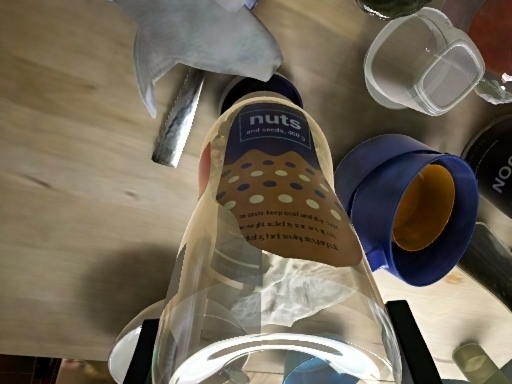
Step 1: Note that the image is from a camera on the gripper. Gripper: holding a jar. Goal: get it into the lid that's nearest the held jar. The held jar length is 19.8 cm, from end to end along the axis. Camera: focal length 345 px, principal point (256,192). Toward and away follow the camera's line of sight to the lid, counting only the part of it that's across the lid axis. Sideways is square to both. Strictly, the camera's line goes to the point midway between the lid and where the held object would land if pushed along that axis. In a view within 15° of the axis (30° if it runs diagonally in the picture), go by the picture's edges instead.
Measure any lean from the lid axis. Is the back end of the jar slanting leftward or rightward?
It slants leftward.
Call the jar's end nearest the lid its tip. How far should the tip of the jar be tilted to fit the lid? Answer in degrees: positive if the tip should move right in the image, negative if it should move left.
-10°
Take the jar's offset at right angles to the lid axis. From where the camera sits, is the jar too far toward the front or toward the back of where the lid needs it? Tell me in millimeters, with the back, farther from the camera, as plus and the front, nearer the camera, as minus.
+6.3 mm
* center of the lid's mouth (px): (262,116)
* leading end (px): (263,129)
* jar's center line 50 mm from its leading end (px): (264,160)
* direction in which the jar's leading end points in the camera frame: [0.00, -0.56, 0.83]
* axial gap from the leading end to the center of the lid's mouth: 7.6 mm
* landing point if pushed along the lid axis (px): (261,125)
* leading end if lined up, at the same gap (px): (264,119)
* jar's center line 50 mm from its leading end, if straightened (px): (278,158)
